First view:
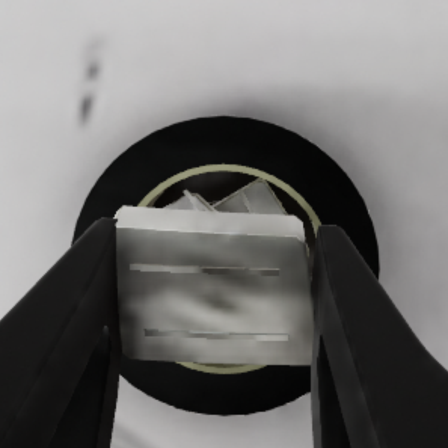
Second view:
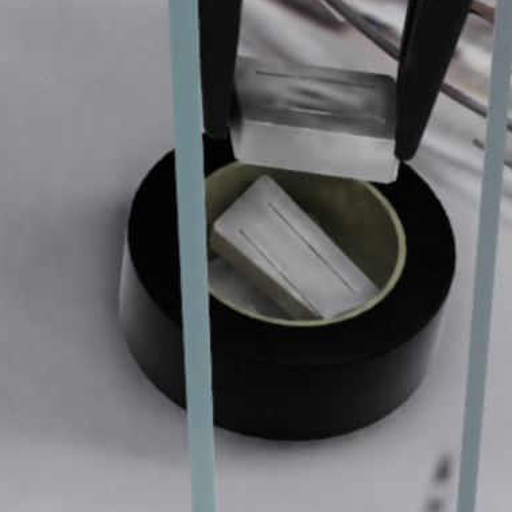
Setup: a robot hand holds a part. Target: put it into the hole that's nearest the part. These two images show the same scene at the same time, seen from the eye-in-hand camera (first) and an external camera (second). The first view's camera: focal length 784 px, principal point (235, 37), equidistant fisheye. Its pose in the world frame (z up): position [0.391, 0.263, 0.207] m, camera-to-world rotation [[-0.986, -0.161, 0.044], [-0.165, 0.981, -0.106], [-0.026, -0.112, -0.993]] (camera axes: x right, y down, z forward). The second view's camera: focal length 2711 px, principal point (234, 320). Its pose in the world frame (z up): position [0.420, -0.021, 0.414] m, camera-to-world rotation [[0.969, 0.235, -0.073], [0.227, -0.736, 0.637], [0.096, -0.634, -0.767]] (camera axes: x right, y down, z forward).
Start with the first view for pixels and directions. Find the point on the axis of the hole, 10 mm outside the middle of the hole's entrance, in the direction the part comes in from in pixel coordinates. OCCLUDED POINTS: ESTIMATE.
(221, 282)
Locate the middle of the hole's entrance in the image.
(223, 271)
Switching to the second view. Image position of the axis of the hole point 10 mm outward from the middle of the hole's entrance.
(299, 198)
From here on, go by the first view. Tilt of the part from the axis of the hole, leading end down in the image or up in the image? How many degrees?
Up, 14°
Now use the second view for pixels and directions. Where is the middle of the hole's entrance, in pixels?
(292, 237)
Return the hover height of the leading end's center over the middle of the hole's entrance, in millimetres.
30 mm
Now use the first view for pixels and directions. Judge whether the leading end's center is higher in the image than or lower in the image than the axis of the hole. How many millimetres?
Higher, 5 mm
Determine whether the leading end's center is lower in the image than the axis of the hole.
No
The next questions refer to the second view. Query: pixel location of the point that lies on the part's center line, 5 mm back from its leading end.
(311, 114)
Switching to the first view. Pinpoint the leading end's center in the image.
(219, 274)
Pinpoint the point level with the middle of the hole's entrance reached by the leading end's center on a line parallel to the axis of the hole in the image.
(226, 243)
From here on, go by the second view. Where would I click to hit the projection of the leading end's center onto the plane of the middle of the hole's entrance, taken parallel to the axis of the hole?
(287, 259)
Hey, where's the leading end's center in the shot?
(307, 140)
